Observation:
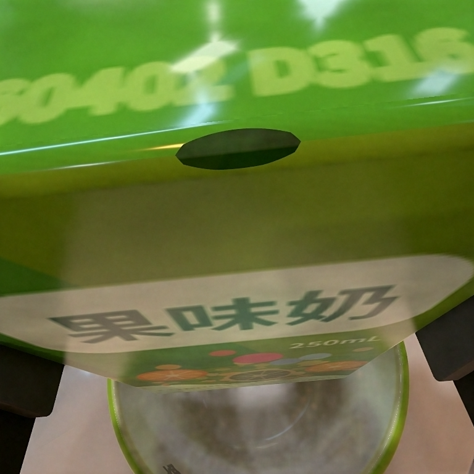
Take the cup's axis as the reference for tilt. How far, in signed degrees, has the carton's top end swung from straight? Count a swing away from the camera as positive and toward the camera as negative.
-5°
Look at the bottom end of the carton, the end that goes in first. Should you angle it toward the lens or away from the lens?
toward
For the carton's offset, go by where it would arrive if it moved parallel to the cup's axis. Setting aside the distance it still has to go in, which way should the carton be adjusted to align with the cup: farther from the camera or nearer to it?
Nearer
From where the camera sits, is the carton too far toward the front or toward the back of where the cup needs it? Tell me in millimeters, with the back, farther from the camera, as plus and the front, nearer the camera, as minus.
+4.6 mm
